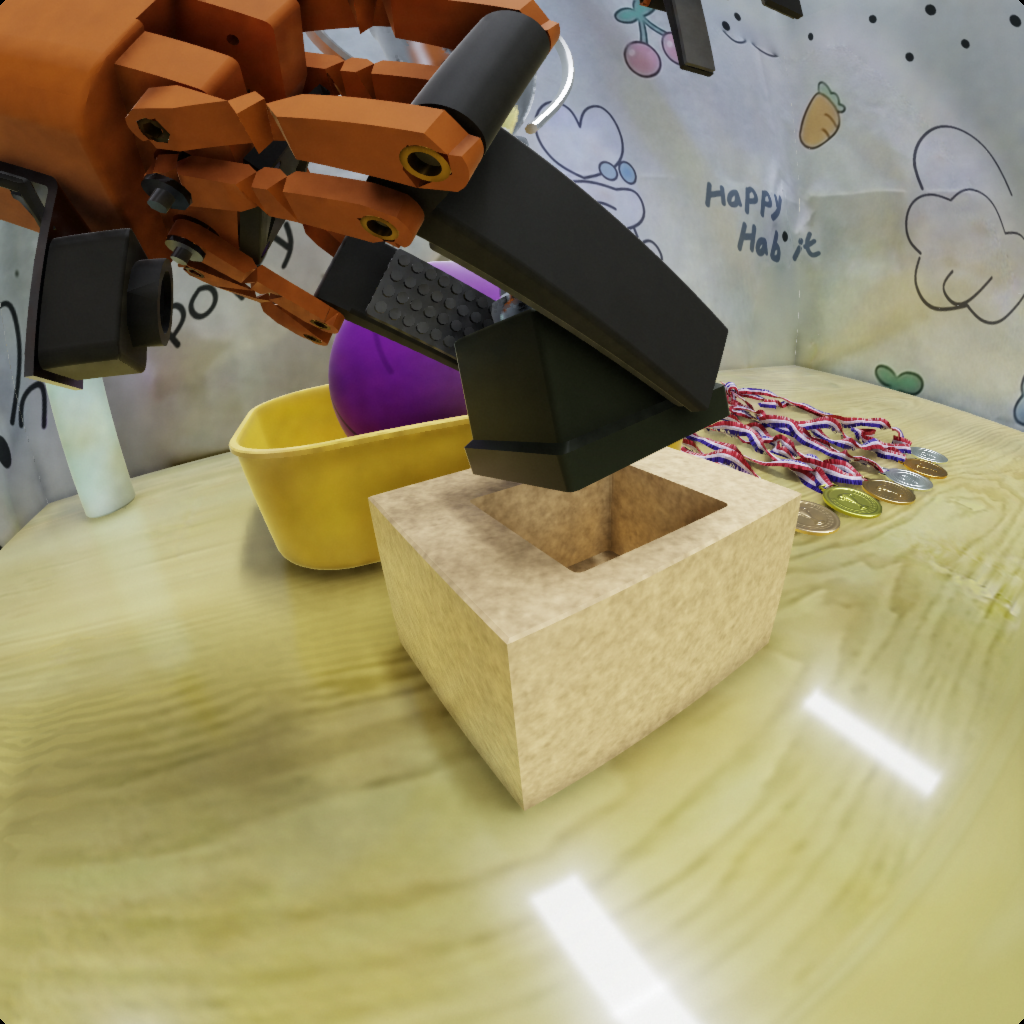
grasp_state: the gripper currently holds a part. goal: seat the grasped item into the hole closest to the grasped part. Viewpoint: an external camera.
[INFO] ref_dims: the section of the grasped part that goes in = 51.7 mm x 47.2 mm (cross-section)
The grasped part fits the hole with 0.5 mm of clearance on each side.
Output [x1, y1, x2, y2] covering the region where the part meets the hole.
[350, 250, 820, 720]
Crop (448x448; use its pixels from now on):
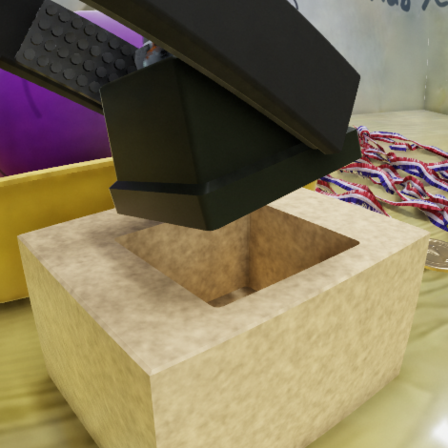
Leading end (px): (236, 184)
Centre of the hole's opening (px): (236, 240)
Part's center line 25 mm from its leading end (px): (210, 92)
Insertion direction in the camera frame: [0.07, 0.90, 0.42]
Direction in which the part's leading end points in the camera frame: [0.29, 0.91, 0.31]

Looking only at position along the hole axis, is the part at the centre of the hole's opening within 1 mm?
No
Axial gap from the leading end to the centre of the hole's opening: 16.2 mm
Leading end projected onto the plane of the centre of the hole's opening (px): (236, 240)
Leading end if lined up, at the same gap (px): (236, 184)

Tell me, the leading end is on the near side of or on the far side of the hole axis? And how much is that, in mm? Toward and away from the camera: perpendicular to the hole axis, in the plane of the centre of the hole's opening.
Near side, 0.1 mm

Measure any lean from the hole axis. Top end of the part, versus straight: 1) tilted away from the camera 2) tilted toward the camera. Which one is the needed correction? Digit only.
2

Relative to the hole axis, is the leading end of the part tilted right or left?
Right

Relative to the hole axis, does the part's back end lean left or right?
Left
